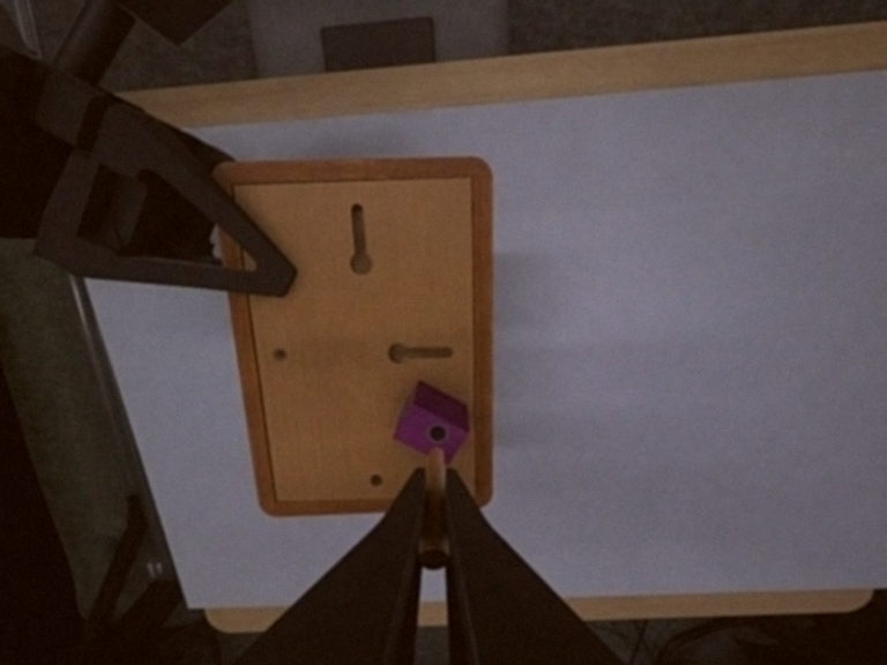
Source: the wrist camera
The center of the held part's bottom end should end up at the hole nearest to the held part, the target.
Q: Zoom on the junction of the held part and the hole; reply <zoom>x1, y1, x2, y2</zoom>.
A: <zoom>380, 390, 500, 510</zoom>
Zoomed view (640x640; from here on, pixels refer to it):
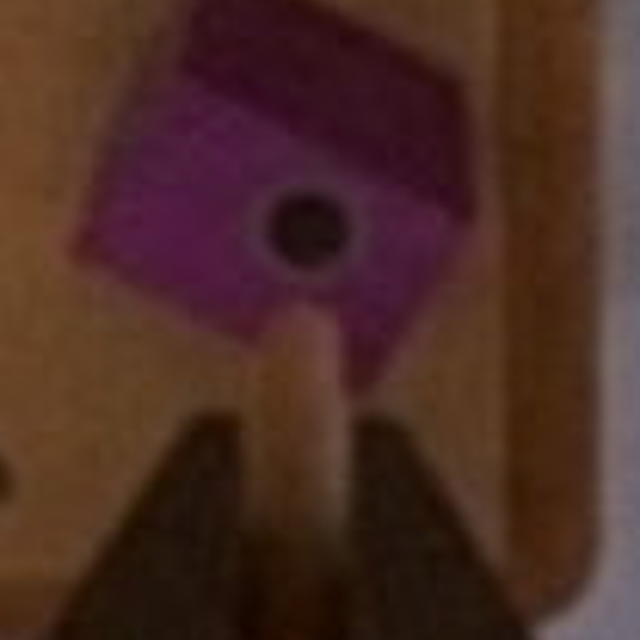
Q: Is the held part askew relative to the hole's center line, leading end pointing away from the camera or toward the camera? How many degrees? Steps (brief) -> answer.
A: If it were straight, the held part would be seen about 33° from end-on
It's seen about 38° from end-on
Its tail end leans 38 - 33 = 5° away from the camera, so its leading end points toward the camera
Answer: Toward, 5 degrees
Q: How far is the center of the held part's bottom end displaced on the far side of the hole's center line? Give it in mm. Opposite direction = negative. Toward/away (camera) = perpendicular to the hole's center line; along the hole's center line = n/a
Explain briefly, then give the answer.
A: Leading end at (300, 335), hole at (308, 230)
Gap along the axis ≈ 17.1 mm
Pushed straight in, it lands at (309, 206)
Its miss has a component of 23.5 px toward the camera
Scale that way ≈ 11.79 px/mm
Offset = 23.5 / 11.79 = 2.0 mm
Answer: -2.0
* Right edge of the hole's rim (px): (354, 233)
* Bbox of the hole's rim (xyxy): [262, 188, 354, 271]
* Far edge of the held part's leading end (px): (298, 367)
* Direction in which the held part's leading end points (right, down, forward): [0.00, -0.32, 0.95]
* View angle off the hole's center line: 30 degrees
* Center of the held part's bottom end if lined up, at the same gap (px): (299, 361)
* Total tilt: 5 degrees
